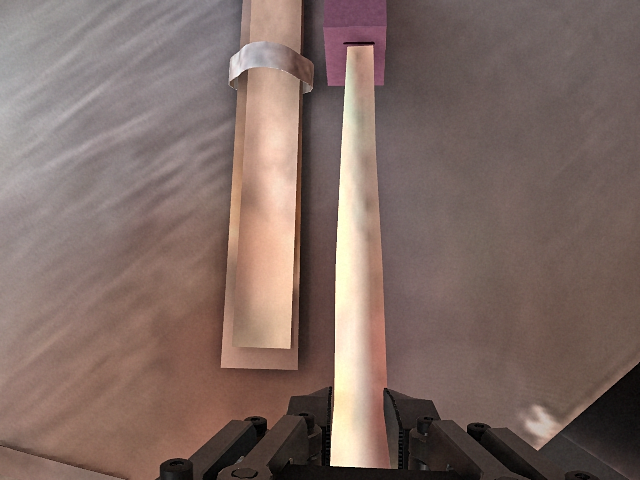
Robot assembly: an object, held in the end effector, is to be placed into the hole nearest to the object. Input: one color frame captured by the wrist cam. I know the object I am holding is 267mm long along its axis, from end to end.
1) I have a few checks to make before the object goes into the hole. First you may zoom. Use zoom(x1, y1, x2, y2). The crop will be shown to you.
zoom(320, 30, 430, 140)
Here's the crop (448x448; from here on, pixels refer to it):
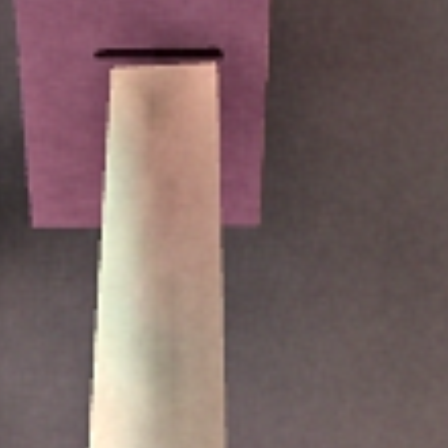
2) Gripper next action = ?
Swing the object's tail end 5 degrees to the near side, pivoting on its leading end. Move the object 0.001 m left and 0.002 m to the far side. Then guide it straight in.
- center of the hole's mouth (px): (158, 53)
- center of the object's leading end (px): (164, 66)
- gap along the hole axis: 0.003 m
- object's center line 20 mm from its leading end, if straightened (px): (162, 204)
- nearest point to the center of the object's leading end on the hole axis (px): (158, 75)
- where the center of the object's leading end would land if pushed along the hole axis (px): (164, 43)
